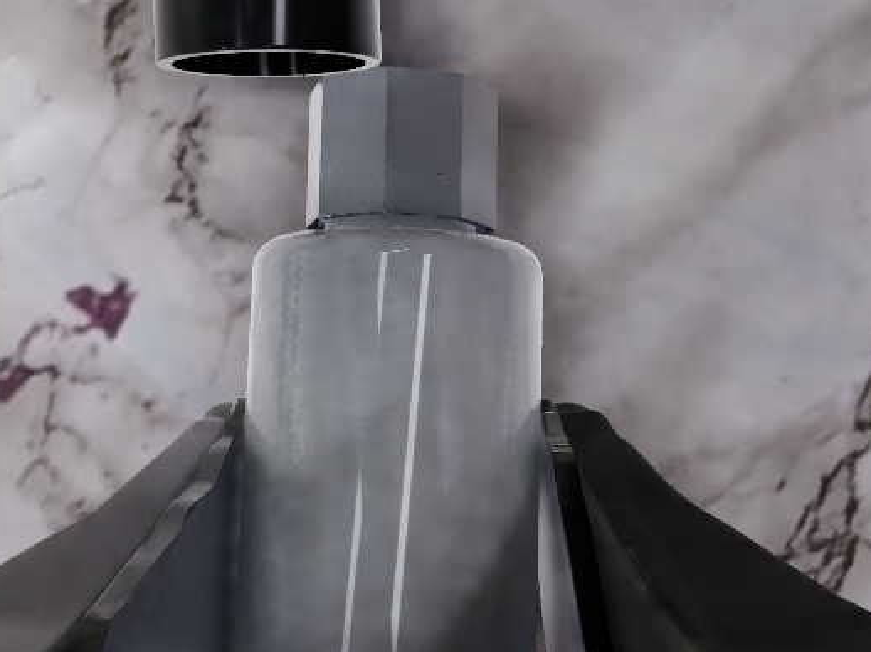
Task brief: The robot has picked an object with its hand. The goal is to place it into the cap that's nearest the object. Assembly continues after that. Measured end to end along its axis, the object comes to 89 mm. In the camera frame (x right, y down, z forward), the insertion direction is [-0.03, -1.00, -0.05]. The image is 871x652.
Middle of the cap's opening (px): (270, 64)
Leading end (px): (403, 92)
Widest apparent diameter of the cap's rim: 195 px
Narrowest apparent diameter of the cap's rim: 25 px
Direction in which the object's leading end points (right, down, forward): [0.02, -0.99, 0.13]
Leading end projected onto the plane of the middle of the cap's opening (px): (402, 53)
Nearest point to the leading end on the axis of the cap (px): (271, 102)
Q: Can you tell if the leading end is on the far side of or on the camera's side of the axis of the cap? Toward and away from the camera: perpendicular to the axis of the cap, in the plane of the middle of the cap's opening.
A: Camera's side
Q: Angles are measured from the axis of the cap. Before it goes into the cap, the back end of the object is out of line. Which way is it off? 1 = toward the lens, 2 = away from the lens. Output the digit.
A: 1
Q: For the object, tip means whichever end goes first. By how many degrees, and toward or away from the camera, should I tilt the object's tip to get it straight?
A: 10 degrees, toward the camera.
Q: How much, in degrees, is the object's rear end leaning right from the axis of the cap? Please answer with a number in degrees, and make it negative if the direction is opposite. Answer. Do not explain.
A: -4
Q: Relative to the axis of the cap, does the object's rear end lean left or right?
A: Left
